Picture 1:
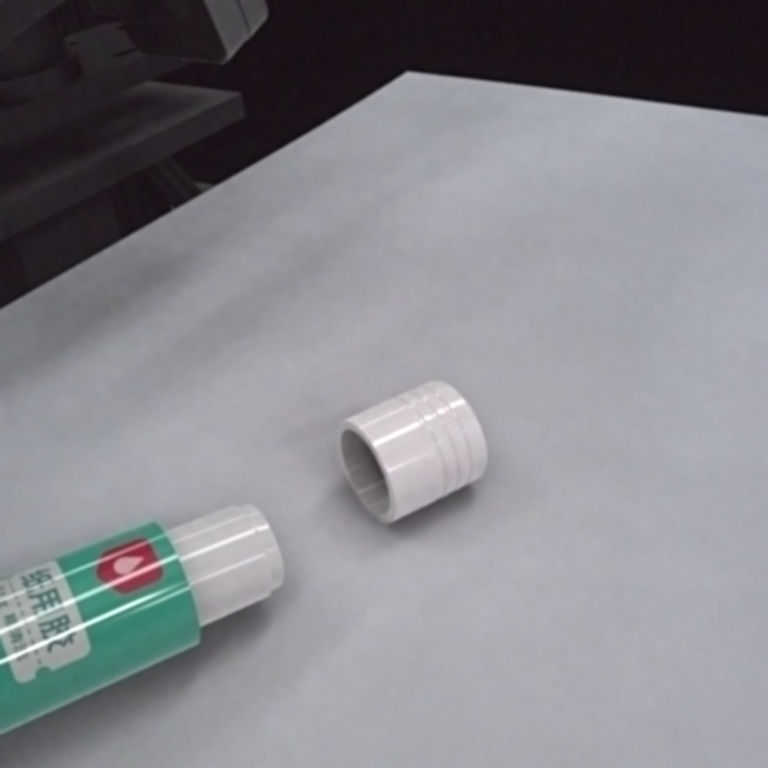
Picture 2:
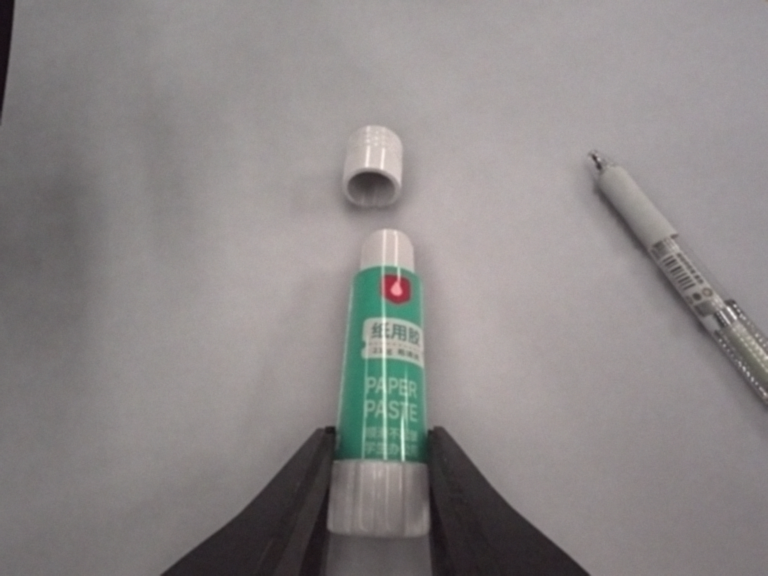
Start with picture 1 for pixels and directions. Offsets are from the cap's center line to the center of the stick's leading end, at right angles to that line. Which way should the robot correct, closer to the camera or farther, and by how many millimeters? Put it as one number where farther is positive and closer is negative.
+8 mm

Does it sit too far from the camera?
No.

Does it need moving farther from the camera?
Yes.

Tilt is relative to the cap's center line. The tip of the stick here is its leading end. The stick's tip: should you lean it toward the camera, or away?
toward

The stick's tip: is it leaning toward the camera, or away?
away

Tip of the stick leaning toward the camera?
No

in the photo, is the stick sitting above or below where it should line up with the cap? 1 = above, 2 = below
2

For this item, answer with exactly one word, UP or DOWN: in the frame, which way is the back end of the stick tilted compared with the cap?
UP

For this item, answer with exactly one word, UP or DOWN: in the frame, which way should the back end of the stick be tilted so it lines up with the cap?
DOWN

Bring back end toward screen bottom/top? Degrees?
Toward screen bottom, 3°
